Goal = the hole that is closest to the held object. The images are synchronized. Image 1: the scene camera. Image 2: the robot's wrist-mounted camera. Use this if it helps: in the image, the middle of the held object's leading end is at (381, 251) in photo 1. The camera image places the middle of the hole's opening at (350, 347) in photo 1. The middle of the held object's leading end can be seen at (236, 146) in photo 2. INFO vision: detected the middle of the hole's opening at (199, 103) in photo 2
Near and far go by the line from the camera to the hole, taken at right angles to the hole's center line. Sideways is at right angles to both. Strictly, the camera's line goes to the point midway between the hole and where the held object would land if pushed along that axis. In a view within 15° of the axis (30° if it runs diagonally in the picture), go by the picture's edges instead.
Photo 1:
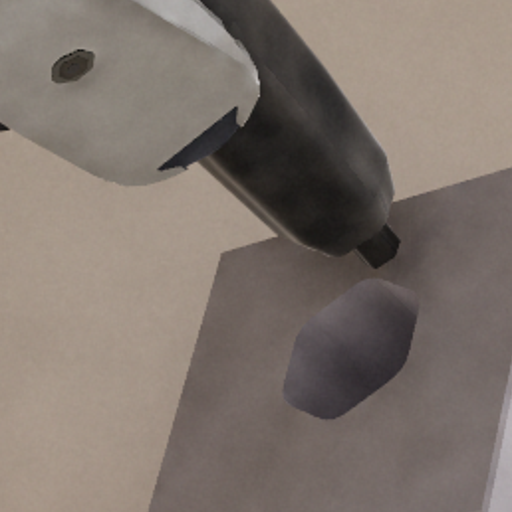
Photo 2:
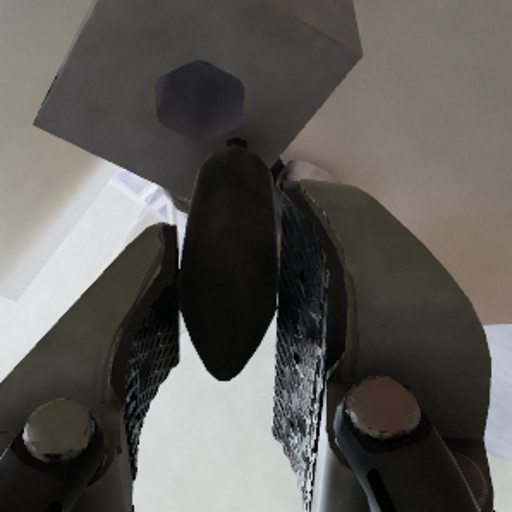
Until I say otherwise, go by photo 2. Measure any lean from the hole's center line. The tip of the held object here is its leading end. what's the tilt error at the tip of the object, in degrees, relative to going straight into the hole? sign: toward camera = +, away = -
+3.8°
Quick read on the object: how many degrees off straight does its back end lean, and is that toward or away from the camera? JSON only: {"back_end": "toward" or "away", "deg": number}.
{"back_end": "away", "deg": 3.8}
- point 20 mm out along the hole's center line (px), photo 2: (191, 159)
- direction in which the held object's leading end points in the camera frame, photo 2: [0.05, -0.64, 0.76]
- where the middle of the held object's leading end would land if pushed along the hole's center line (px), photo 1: (394, 263)
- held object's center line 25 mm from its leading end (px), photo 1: (268, 123)
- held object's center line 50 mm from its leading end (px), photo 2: (225, 339)
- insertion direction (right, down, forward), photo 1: [0.57, 0.55, 0.61]
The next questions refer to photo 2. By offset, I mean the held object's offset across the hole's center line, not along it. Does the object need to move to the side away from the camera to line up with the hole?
No
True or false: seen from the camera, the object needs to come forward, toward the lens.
True
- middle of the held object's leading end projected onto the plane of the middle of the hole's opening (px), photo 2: (237, 139)
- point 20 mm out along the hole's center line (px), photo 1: (250, 256)
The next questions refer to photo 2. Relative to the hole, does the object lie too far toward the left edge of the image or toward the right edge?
It lies too far toward the right edge.
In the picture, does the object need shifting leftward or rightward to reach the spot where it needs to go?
It needs shifting leftward.
